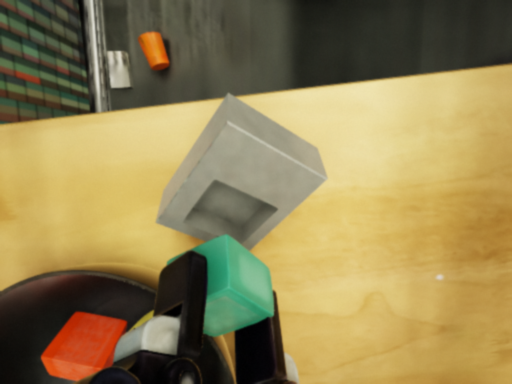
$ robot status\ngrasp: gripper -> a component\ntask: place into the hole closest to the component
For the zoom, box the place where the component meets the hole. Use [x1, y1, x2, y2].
[130, 140, 340, 350]
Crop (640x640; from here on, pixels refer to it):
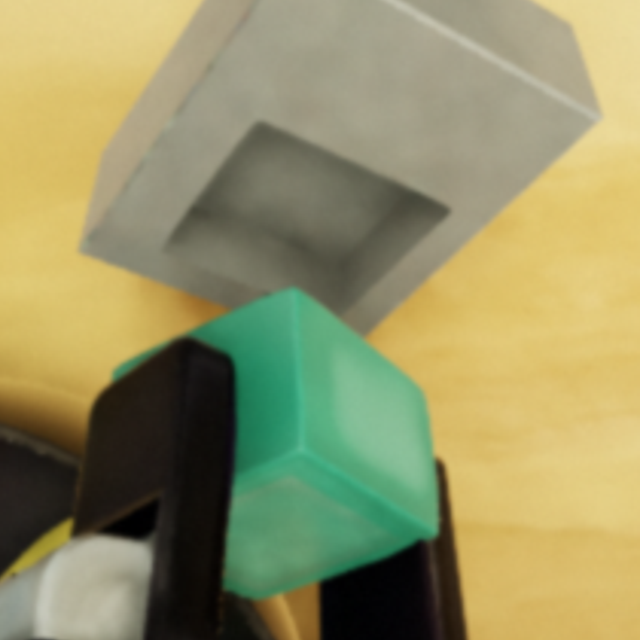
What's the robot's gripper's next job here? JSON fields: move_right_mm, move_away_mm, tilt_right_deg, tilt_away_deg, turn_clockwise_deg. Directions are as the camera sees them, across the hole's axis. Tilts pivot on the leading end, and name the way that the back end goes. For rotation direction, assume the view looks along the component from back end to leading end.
{"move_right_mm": 4.1, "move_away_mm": 2.0, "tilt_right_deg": -1, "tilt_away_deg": -3, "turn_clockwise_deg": -23}
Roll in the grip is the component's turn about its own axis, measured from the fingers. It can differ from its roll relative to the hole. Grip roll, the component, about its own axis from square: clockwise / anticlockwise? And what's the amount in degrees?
clockwise, 10°
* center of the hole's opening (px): (303, 229)
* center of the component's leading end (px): (273, 377)
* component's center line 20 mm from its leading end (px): (271, 507)
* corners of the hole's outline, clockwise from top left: (258, 116), (454, 208), (338, 320), (154, 249)
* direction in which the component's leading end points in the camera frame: [-0.07, -0.71, 0.70]
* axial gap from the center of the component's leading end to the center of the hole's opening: 3.22 cm
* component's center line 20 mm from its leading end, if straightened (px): (267, 504)
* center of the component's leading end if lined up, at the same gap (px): (300, 385)
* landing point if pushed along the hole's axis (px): (279, 221)
